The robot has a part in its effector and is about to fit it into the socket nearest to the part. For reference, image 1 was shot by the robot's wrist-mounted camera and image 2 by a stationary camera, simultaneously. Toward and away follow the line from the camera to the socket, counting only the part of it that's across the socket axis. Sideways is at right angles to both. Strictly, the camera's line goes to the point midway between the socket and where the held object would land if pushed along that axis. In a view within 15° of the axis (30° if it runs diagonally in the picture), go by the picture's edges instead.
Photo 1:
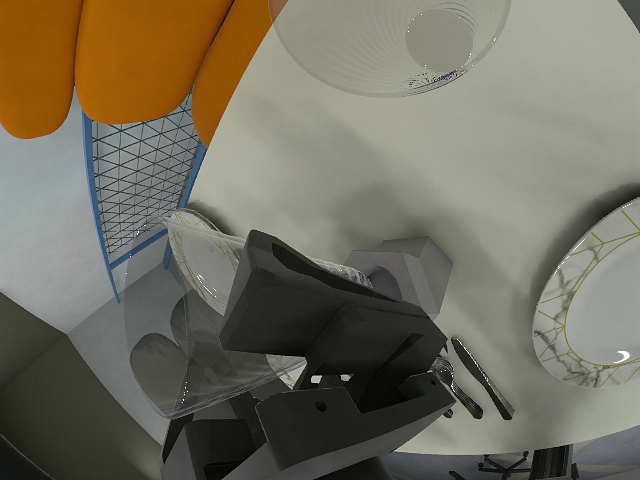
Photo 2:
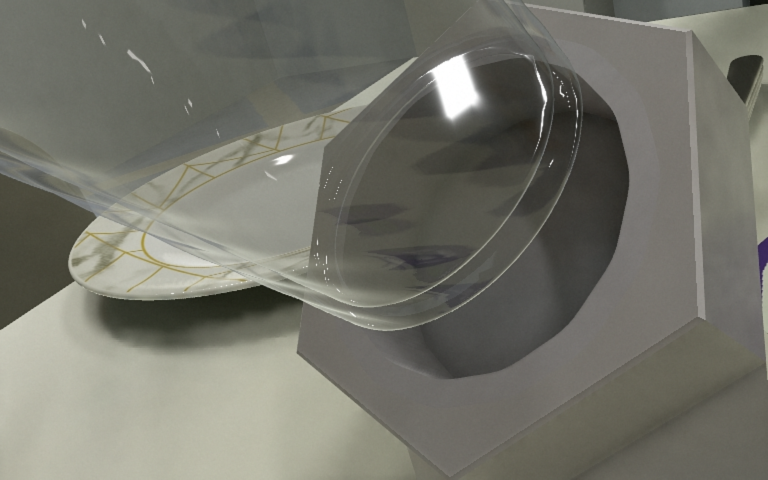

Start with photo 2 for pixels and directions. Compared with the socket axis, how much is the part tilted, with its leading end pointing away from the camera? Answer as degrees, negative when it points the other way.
-11

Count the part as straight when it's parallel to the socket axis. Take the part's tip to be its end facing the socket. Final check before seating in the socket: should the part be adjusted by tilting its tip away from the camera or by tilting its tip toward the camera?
It should be adjusted by tilting its tip 11° away from the camera.

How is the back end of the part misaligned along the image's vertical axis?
Tilted up

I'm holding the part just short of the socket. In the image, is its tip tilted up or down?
Down

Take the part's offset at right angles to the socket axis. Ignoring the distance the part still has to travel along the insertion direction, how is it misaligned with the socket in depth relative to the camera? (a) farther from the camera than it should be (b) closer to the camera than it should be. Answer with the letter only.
b

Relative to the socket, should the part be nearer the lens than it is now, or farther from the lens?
Farther
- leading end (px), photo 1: (343, 303)
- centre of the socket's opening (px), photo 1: (366, 304)
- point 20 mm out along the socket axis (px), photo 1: (350, 302)
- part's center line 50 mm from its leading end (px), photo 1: (302, 308)
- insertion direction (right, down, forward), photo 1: [0.72, 0.23, 0.66]
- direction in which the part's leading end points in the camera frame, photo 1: [0.60, 0.12, 0.79]
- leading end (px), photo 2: (439, 178)
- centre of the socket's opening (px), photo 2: (466, 211)
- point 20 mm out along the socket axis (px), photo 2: (402, 172)
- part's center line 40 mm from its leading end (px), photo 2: (256, 35)
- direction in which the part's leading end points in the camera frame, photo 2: [0.69, 0.46, 0.56]
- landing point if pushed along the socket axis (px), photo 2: (499, 216)
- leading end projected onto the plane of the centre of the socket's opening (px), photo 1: (358, 304)
